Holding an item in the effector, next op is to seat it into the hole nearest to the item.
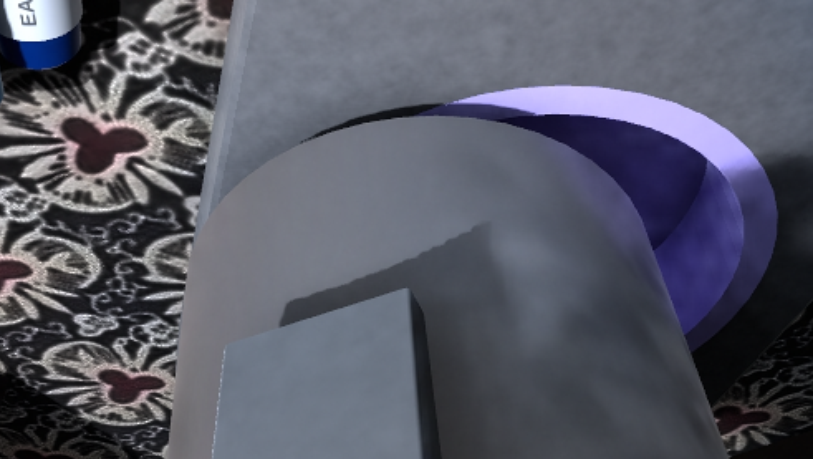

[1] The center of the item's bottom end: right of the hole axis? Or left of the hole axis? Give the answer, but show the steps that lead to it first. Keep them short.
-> Leading end at (416, 299), hole at (513, 282)
Gap along the axis ≈ 8.4 mm
Pushed straight in, it lands at (412, 262)
Its miss has a component of 97.5 px left
Scale that way ≈ 5.62 px/mm
Offset = 97.5 / 5.62 = 17.3 mm
Answer: Left

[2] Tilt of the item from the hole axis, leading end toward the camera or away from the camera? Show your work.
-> If it were straight, the item would be seen about 52° from end-on
It's seen about 48° from end-on
Its tail end leans 52 - 48 = 4° toward the camera, so its leading end points away from the camera
Answer: Away

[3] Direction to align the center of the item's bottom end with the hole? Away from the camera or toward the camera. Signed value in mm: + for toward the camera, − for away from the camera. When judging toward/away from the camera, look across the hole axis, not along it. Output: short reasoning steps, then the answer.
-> Leading end at (416, 299), hole at (513, 282)
Gap along the axis ≈ 8.4 mm
Pushed straight in, it lands at (412, 262)
Its miss has a component of 35.1 px toward the camera
Scale that way ≈ 3.54 px/mm
Offset = 35.1 / 3.54 = 9.9 mm
Answer: -9.9
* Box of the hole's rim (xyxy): [296, 115, 743, 401]
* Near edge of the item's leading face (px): (378, 118)
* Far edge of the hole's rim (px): (524, 399)
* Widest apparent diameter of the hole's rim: 455 px
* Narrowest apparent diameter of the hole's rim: 279 px
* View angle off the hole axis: 52 deg
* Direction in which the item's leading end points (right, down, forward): [-0.01, -0.74, 0.68]
